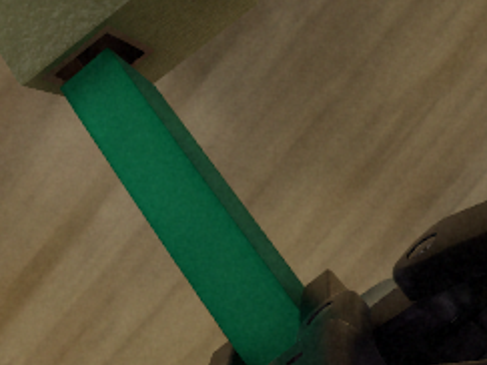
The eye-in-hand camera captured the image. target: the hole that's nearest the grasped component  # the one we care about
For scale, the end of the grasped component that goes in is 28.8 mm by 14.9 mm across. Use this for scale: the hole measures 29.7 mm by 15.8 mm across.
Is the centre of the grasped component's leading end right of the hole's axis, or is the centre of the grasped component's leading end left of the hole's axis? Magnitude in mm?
Left, 1.6 mm

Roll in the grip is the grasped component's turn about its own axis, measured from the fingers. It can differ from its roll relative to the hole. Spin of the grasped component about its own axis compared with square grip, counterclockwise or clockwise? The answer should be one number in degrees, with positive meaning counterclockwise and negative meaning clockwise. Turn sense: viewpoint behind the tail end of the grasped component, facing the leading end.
-1

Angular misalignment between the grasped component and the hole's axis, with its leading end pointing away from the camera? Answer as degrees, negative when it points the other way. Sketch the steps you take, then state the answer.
If it were straight, the grasped component would be seen about 73° from end-on
It's seen about 59° from end-on
Its tail end leans 73 - 59 = 14° towards the camera, so its leading end points away from the camera
Answer: +14

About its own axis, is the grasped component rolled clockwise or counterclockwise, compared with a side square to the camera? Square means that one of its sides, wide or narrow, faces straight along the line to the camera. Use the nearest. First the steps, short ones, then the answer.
Across its leading end, its midline runs from (86, 105) to (132, 66)
Square to the camera, that would run from (84, 103) to (134, 68)
So it's rolled about 10° counterclockwise
Answer: Counterclockwise

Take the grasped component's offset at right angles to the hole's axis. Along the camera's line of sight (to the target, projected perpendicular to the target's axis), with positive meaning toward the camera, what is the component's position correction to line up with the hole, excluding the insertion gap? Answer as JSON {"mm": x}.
{"mm": 4.9}

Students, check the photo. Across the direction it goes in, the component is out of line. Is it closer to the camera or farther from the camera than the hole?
Farther
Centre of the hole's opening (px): (102, 63)
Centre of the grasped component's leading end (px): (109, 86)
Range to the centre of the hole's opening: 18.7 cm
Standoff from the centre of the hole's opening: 4.2 mm
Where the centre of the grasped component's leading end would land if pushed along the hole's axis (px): (100, 72)
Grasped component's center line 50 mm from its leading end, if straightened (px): (227, 257)
